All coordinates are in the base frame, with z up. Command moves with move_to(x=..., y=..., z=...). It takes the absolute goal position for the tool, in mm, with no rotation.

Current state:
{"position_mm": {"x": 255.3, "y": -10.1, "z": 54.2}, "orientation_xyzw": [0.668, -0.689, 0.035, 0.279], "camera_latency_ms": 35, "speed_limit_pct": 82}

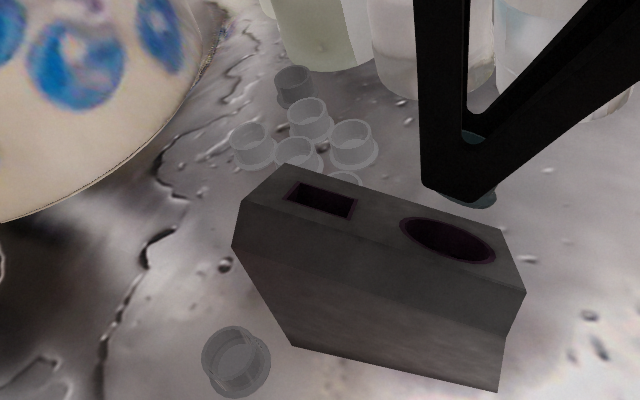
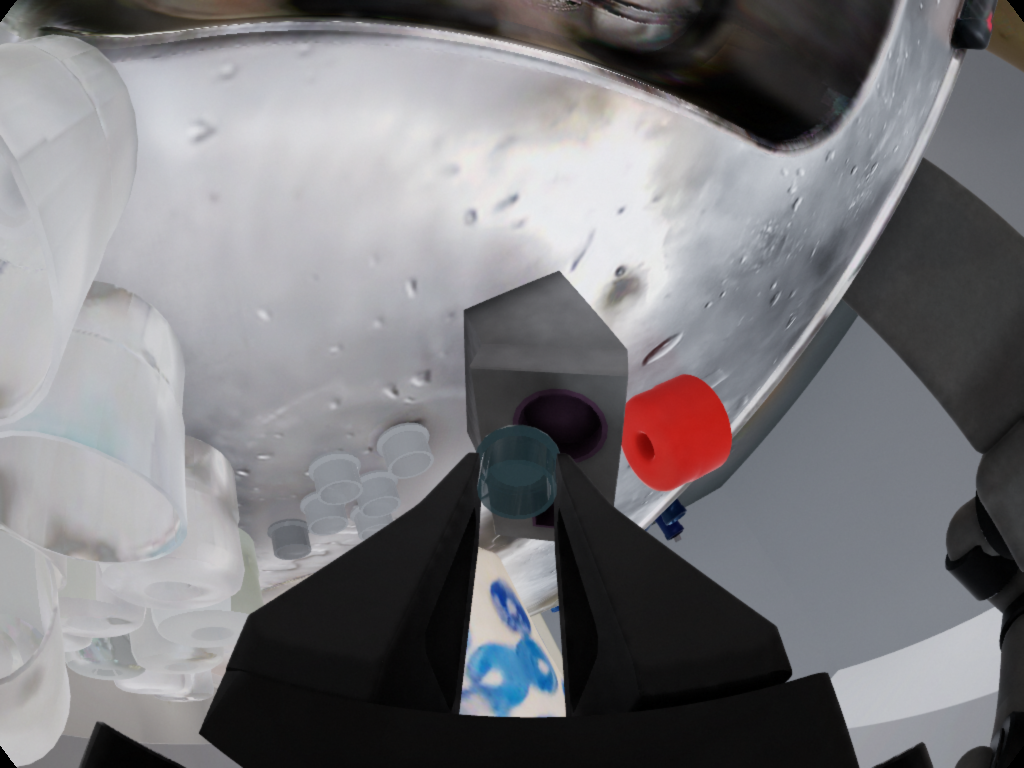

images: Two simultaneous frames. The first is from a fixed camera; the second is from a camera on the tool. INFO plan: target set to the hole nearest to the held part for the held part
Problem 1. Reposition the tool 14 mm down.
move_to(x=255.3, y=-10.1, z=40.2)
